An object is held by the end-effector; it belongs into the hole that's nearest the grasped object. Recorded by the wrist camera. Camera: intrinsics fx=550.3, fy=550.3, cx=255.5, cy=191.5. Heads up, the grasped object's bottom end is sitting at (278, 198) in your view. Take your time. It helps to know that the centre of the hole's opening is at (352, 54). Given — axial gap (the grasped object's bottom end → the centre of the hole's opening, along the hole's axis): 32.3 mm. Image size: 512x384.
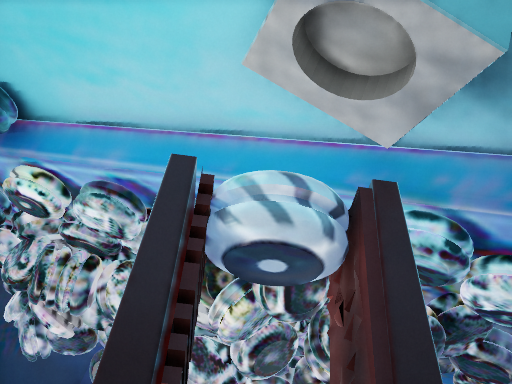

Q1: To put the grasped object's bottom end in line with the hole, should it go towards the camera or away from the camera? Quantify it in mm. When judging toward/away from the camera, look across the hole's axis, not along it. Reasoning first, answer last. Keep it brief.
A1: Leading end at (278, 198), hole at (352, 54)
Gap along the axis ≈ 32.3 mm
Pushed straight in, it lands at (334, 62)
Its miss has a component of 13.8 px away from the camera
Scale that way ≈ 3.96 px/mm
Offset = 13.8 / 3.96 = 3.5 mm
So: Towards, 3.5 mm

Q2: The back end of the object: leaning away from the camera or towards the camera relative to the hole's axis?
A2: Towards

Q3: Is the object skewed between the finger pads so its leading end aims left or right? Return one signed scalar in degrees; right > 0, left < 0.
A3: 0

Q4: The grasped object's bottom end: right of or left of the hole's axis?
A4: Left
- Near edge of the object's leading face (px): (290, 163)
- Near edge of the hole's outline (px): (372, 6)
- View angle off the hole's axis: 44°
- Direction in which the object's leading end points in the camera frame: [0.09, -0.84, 0.53]
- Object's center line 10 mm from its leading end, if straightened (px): (256, 251)
